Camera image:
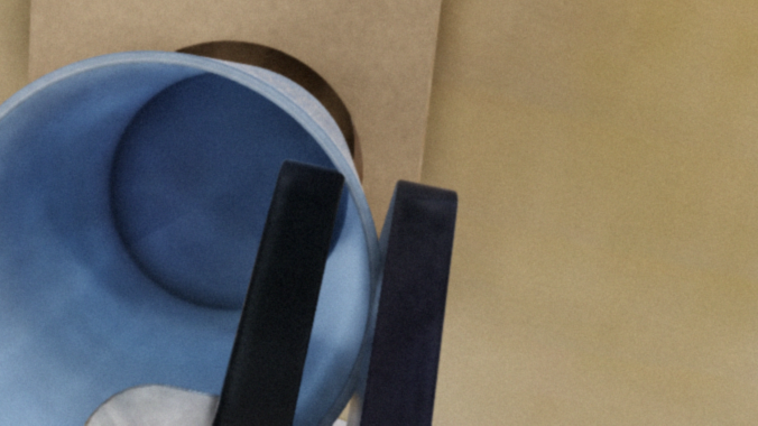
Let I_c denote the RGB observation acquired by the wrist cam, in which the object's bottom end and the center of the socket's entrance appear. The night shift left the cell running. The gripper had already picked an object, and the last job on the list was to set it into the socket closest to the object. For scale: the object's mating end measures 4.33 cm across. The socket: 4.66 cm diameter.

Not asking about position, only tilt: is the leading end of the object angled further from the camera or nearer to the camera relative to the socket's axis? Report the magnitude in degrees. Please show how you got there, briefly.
Leading end at [229, 189]
50 mm back along its center line: [174, 252]
If it were straight, that would be at [219, 311]
The difference has a component of 53.5 px nearer to the camera
At about 7.9 px/mm, that's 53.5 / 7.9 = 6.8 mm
Its tail end leans asin(6.8 / 50) = 8° that way, so its leading end points further from the camera
=> 8 degrees further
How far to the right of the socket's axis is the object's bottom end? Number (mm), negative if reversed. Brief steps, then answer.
Leading end at [229, 189], socket at [229, 173]
Gap along the axis ≈ 8.9 mm
Pushed straight in, it lands at [231, 174]
Its miss has a component of 2.0 px to the right
Scale that way ≈ 5.79 px/mm
Offset = 2.0 / 5.79 = 0.3 mm
=> 0.3
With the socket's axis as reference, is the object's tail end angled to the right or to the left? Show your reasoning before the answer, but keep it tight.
Leading end at [229, 189]
50 mm back along its center line: [174, 252]
If it were straight, that would be at [219, 311]
The difference has a component of 49.7 px to the left
At about 8.43 px/mm, that's 49.7 / 8.43 = 5.9 mm
Its tail end leans asin(5.9 / 50) = 7° that way, so its leading end points to the right
=> Left
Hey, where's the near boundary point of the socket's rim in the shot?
[240, 40]
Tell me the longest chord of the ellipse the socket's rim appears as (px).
270
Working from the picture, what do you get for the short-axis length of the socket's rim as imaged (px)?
257
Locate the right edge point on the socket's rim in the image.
[362, 184]
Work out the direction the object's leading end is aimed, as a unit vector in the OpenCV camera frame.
[0.06, -0.07, 1.00]
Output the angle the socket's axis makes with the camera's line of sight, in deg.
16
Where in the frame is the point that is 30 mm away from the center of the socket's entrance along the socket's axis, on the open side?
[224, 230]
